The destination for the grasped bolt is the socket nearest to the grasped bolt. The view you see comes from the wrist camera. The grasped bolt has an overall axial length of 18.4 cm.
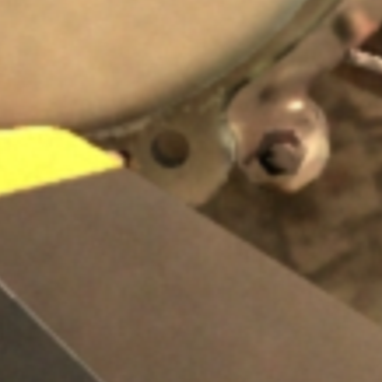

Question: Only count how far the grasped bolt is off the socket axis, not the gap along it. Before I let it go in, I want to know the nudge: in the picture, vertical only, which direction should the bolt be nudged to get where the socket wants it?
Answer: Up
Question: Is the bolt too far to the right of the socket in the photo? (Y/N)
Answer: N
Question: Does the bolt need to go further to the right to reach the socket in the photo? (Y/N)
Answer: Y
